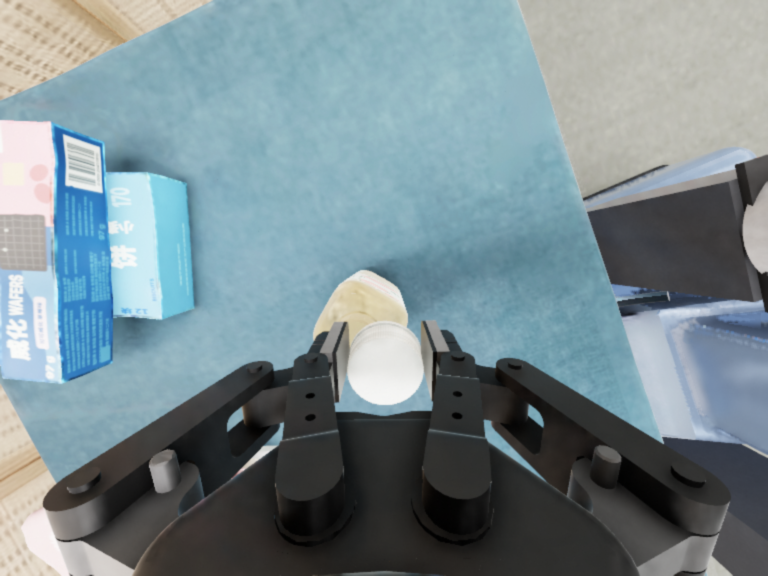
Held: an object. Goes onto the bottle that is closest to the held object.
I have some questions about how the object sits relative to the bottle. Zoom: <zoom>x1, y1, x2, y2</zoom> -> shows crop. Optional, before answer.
<zoom>300, 230, 520, 450</zoom>
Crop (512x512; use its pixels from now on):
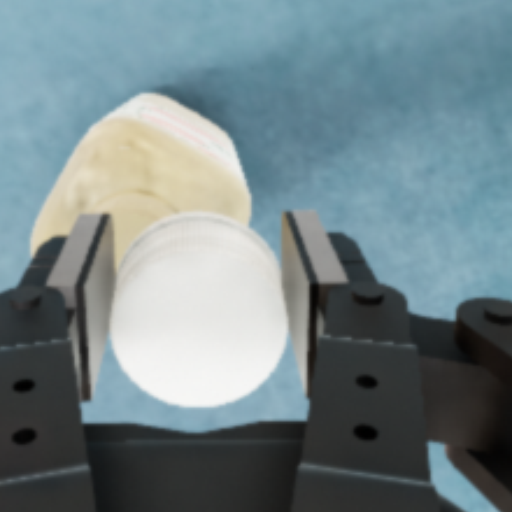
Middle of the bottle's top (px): (125, 270)
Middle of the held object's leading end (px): (198, 289)
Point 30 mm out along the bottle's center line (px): (110, 313)
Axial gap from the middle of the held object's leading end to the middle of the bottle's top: 14.7 mm
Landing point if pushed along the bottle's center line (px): (198, 270)
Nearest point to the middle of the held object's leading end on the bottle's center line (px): (119, 289)

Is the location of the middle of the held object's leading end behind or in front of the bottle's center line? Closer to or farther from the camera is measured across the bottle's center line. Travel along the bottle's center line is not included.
In front

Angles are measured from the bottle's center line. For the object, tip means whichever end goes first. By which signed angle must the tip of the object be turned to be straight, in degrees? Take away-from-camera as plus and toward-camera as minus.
+8.1°
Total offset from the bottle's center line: 18.0 mm
